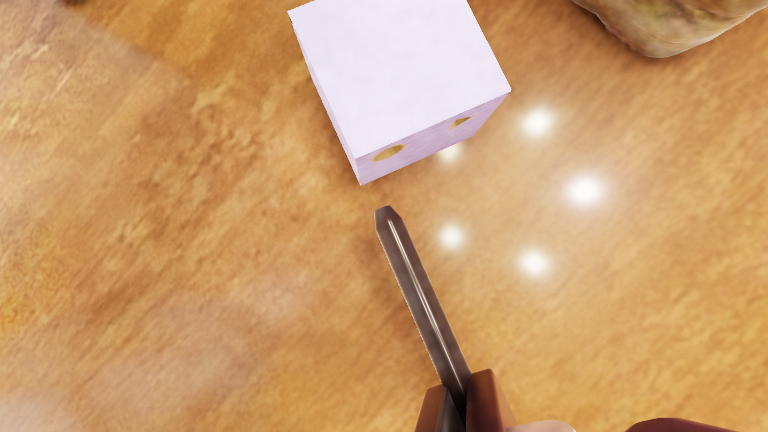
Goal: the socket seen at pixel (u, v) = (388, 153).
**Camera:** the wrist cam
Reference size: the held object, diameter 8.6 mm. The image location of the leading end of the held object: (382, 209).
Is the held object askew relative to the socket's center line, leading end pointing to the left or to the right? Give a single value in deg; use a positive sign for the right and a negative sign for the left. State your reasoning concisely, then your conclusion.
Leading end at (382, 209)
50 mm back along its center line: (454, 373)
If it were straight, that would be at (454, 367)
The difference has a component of 2.0 px to the left
At about 3.57 px/mm, that's 2.0 / 3.57 = 0.6 mm
Its rear end leans asin(0.6 / 50) = 1° that way, so its leading end points to the right
=> 1
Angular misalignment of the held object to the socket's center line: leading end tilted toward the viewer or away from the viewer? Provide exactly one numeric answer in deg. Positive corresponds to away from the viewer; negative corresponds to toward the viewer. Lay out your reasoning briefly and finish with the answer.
Leading end at (382, 209)
50 mm back along its center line: (454, 373)
If it were straight, that would be at (454, 367)
The difference has a component of 5.6 px toward the viewer
At about 1.51 px/mm, that's 5.6 / 1.51 = 3.7 mm
Its rear end leans asin(3.7 / 50) = 4° that way, so its leading end points away from the viewer
=> 4
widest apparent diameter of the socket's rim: 32 px
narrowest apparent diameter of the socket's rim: 8 px
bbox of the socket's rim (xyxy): [374, 145, 403, 160]
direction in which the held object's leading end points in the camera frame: [-0.40, -0.90, 0.16]
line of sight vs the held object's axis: 80°
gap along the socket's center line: 14.6 mm
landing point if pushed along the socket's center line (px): (362, 165)
